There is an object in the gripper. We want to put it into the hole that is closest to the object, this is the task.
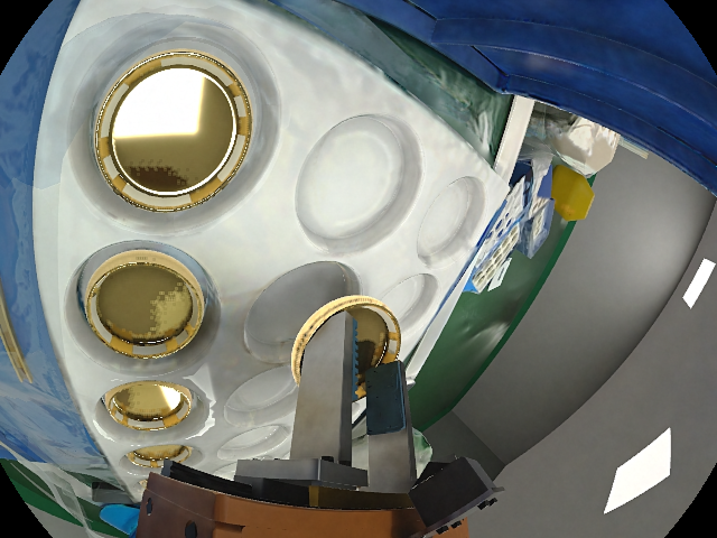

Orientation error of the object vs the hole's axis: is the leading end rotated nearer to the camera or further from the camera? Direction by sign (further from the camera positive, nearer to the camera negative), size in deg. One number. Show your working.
If it were straight, the object would be seen about 62° from end-on
It's seen about 41° from end-on
Its back end leans 62 - 41 = 21° nearer to the camera, so its leading end points further from the camera
Answer: +21
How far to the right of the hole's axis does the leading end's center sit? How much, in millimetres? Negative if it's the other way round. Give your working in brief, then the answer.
Leading end at (345, 349), hole at (307, 318)
Gap along the axis ≈ 34.3 mm
Pushed straight in, it lands at (316, 311)
Its miss has a component of 10.8 px to the right
Scale that way ≈ 1.56 px/mm
Offset = 10.8 / 1.56 = 6.9 mm
Answer: +6.9
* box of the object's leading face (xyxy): [290, 294, 391, 396]
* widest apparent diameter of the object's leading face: 113 px
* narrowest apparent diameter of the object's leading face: 87 px
